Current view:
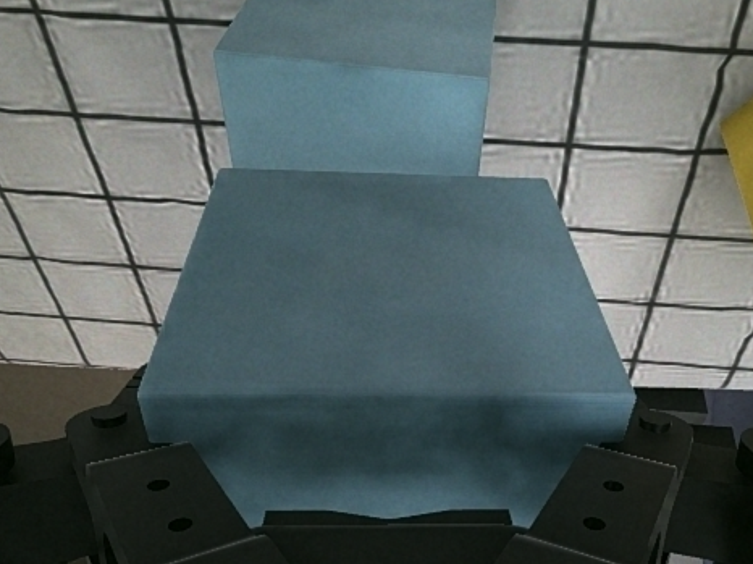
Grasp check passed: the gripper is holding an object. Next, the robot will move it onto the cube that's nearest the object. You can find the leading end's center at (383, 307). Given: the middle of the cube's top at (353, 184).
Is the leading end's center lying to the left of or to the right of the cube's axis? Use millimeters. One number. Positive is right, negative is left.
15.2
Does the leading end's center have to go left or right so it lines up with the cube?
Left
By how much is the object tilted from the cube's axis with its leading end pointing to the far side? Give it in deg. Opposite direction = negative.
10
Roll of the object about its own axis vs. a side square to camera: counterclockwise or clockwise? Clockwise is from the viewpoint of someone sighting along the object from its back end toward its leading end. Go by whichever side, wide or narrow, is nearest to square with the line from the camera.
Clockwise
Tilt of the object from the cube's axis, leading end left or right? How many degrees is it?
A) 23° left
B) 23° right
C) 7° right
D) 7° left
D
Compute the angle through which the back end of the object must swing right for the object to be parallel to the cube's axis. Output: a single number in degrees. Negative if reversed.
-7
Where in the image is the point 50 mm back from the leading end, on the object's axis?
(386, 462)
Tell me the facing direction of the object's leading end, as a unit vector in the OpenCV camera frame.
[-0.07, -0.64, 0.77]
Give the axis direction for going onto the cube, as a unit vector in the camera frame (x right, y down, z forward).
[0.09, -0.74, 0.67]
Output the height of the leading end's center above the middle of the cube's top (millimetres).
48.7 mm
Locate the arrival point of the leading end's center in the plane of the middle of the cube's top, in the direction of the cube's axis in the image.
(407, 190)
